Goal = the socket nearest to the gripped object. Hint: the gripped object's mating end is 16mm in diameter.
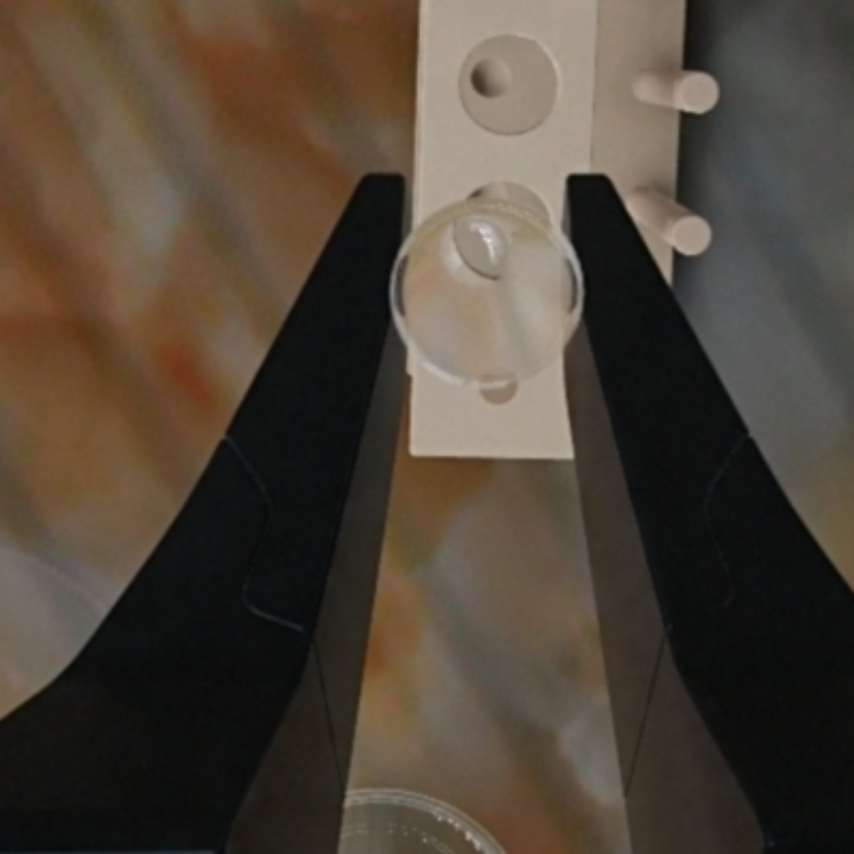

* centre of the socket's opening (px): [504, 231]
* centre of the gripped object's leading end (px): [476, 249]
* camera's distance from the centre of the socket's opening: 31.1 cm
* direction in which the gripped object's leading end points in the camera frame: [-0.04, 0.01, 1.00]
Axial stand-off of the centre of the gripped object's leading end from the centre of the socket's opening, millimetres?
Hard to tell when looking along the axis: about 0 to 21 mm. A look from the side would help.
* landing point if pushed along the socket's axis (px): [475, 247]
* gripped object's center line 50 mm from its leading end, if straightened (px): [488, 287]
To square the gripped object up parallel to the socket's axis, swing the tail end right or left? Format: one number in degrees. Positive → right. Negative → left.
2
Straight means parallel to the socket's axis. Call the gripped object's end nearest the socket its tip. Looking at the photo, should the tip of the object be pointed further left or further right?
It should be pointed further left.
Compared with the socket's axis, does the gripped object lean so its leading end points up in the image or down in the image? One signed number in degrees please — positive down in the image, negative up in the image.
6
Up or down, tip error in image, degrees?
Down 6°
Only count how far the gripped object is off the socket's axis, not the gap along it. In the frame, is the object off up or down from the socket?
down
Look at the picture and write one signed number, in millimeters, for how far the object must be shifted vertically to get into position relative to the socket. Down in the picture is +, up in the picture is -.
-3.3 mm
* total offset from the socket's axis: 6.5 mm
